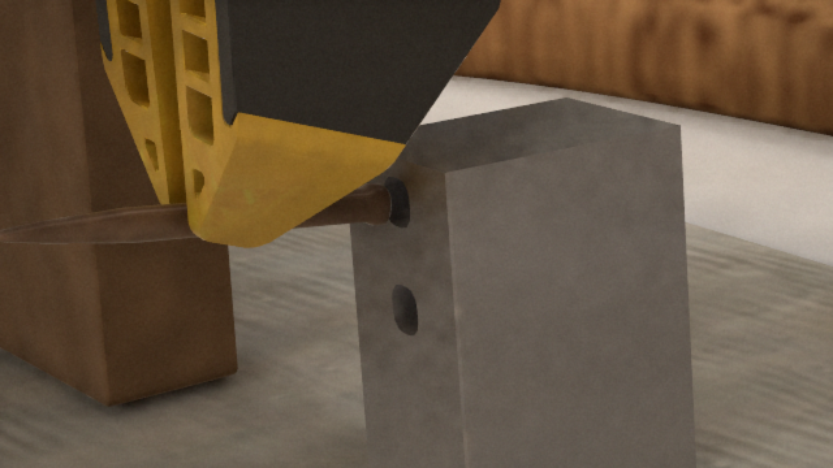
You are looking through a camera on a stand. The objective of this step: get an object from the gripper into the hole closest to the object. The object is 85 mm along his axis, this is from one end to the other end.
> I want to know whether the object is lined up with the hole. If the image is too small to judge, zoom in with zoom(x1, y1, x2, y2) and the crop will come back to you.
zoom(280, 120, 420, 260)
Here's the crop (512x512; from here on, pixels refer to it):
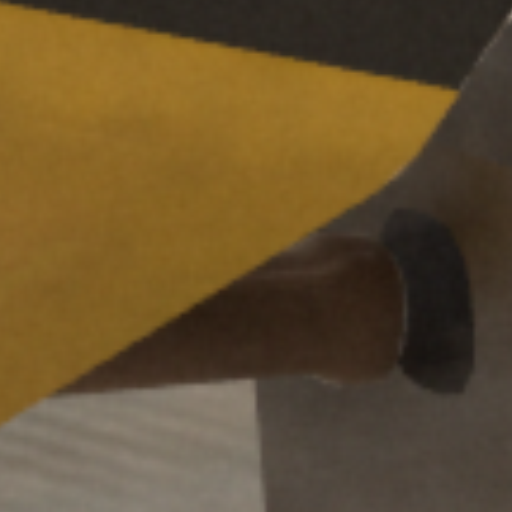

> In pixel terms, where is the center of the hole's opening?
(426, 302)

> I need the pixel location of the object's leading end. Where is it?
(379, 305)

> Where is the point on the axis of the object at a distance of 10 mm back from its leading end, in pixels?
(217, 319)

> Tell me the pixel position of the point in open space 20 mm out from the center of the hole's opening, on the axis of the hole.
(101, 368)

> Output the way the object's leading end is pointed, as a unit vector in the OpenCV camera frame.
[0.87, -0.08, 0.48]

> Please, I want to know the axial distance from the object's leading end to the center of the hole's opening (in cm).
0.19 cm

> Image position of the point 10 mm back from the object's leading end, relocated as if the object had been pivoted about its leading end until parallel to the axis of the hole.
(218, 338)

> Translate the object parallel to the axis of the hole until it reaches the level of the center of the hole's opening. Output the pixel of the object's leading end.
(410, 299)

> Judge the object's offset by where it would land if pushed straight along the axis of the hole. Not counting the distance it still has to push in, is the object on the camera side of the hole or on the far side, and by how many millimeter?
On the far side, 1.8 mm.

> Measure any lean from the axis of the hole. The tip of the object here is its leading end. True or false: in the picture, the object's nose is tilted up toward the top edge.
False

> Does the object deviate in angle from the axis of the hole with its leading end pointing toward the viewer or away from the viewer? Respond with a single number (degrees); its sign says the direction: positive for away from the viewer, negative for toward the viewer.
1
